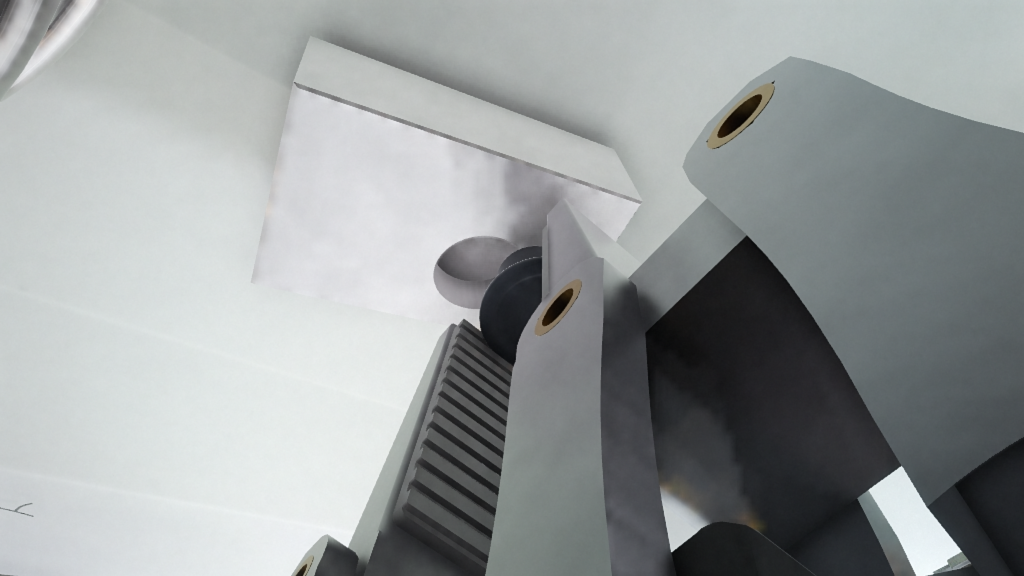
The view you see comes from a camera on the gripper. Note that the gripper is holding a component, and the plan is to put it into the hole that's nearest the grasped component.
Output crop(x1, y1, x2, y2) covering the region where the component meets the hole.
crop(360, 90, 670, 400)
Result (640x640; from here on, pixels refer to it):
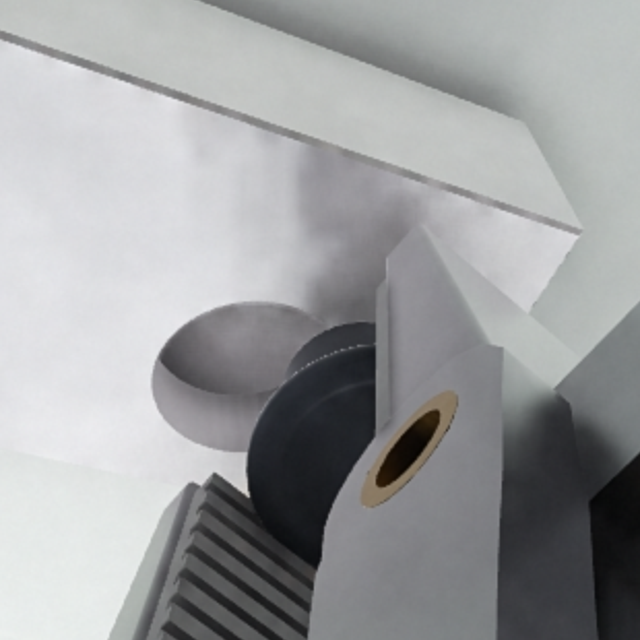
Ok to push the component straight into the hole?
Not yet. Swing the component's rear end 14° away from the viewer, pivoting on its leading end. Shift the component 11.1 mm to the left. Then guide it straight in.
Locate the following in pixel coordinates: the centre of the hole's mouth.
(250, 380)
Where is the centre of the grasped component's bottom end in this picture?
(357, 390)
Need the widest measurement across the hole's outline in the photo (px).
196 px
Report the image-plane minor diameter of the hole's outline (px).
149 px
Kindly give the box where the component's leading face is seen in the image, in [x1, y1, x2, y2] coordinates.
[281, 320, 433, 457]
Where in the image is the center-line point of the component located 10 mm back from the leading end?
(369, 436)
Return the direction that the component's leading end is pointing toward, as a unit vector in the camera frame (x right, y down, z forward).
[-0.08, -0.46, 0.88]
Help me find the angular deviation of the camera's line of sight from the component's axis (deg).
28°
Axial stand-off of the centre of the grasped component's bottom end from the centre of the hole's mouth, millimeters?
5.4 mm
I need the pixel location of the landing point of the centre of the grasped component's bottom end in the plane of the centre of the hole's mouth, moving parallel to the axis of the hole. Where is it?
(349, 358)
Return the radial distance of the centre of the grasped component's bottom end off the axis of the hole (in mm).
11.1 mm
